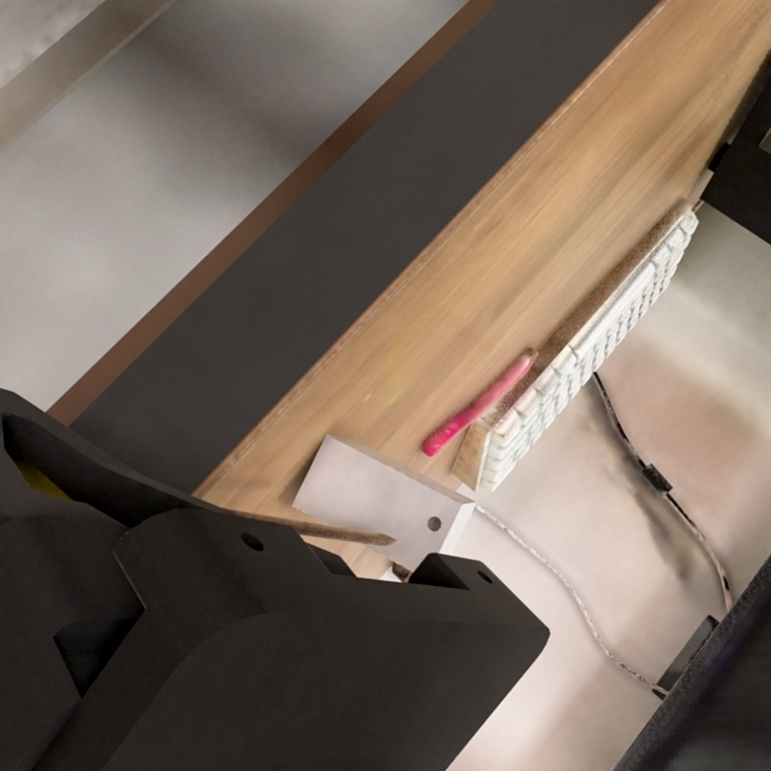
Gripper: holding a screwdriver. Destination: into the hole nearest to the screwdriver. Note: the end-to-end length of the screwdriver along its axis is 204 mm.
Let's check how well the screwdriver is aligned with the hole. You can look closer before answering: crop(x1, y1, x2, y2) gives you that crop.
crop(320, 490, 450, 620)
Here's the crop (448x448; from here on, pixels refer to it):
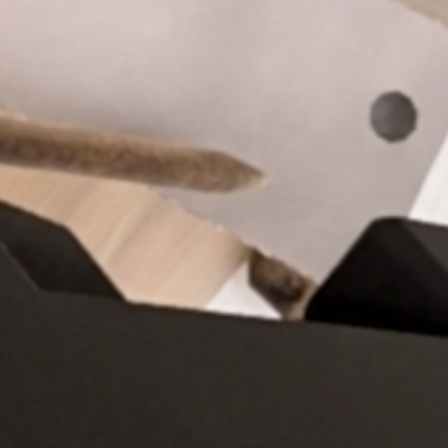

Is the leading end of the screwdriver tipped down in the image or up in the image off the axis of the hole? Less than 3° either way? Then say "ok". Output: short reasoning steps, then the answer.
Leading end at (261, 178)
30 mm back along its center line: (93, 152)
If it were straight, that would be at (189, 200)
The difference has a component of 45.7 px up in the image
At about 11.32 px/mm, that's 45.7 / 11.32 = 4.0 mm
Its back end leans asin(4.0 / 30) = 8° that way, so its leading end points down in the image
So: Down

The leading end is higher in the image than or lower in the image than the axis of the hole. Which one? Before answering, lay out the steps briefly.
Leading end at (261, 178), hole at (393, 116)
Gap along the axis ≈ 23.9 mm
Pushed straight in, it lands at (308, 164)
Its miss has a component of 48.7 px down in the image
Scale that way ≈ 9.43 px/mm
Offset = 48.7 / 9.43 = 5.2 mm
So: Lower

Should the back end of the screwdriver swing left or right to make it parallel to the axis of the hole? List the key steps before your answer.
Leading end at (261, 178)
30 mm back along its center line: (93, 152)
If it were straight, that would be at (189, 200)
The difference has a component of 101.4 px left
At about 10.7 px/mm, that's 101.4 / 10.7 = 9.5 mm
Its back end leans asin(9.5 / 30) = 18° that way, so its leading end points right
So: Right
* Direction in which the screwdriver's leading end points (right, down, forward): [0.52, 0.24, 0.82]
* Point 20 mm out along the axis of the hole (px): (360, 125)
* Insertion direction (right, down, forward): [0.23, 0.13, 0.97]
